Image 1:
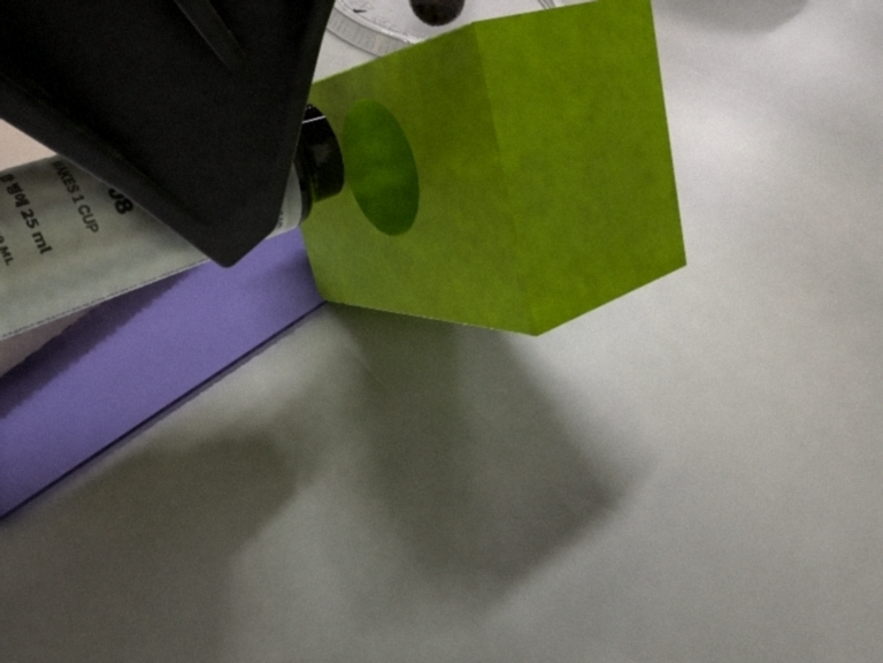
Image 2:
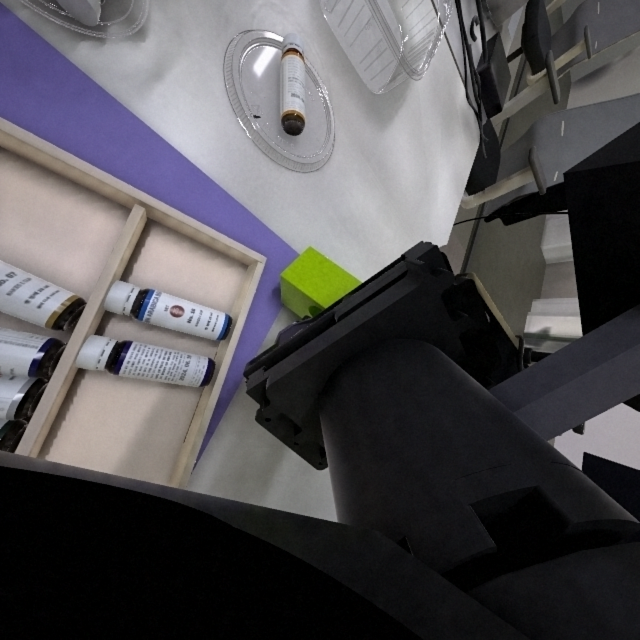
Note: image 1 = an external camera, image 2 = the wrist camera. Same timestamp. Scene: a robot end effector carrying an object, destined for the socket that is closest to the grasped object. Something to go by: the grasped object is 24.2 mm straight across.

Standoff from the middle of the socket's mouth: 11.4 mm
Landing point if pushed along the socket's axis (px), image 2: (320, 313)
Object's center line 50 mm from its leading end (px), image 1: (50, 239)
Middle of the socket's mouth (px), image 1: (378, 169)
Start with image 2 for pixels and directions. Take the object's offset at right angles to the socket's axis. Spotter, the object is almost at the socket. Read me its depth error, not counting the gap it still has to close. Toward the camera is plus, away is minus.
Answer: +6.2 mm
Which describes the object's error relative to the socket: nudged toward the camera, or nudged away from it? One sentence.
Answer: It's nudged toward the camera.
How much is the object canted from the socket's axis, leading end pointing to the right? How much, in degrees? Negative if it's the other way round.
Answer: 0
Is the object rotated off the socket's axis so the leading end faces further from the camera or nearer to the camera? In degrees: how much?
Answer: Nearer, 4°
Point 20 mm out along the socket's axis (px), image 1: (289, 194)
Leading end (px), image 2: (312, 322)
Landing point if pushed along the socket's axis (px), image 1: (368, 138)
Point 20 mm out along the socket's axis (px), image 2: (306, 333)
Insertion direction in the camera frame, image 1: [0.79, -0.34, 0.51]
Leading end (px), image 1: (318, 150)
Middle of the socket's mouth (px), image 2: (320, 316)
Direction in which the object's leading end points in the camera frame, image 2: [0.61, -0.72, 0.32]
